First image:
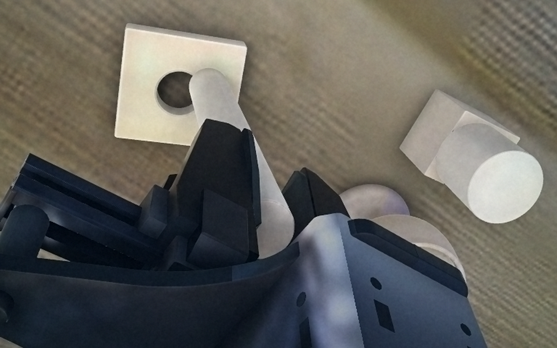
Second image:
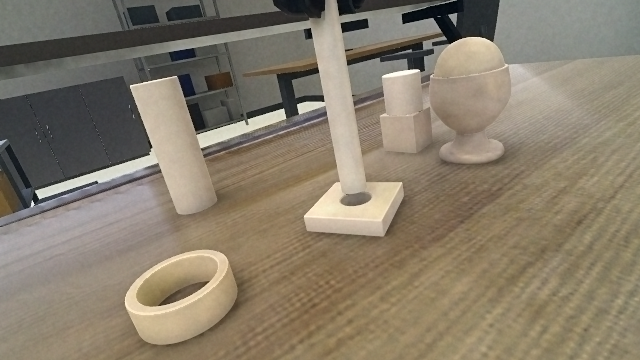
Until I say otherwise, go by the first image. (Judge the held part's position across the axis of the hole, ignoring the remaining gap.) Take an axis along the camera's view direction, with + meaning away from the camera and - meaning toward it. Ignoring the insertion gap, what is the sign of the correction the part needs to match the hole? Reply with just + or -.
+
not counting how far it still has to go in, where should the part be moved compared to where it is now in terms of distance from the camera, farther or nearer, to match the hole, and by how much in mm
farther, 1 mm
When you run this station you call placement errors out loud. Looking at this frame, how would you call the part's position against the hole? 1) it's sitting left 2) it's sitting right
2
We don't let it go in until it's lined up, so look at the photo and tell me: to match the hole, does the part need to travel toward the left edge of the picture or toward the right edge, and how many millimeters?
Toward the left edge, 11 mm
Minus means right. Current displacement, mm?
-11 mm
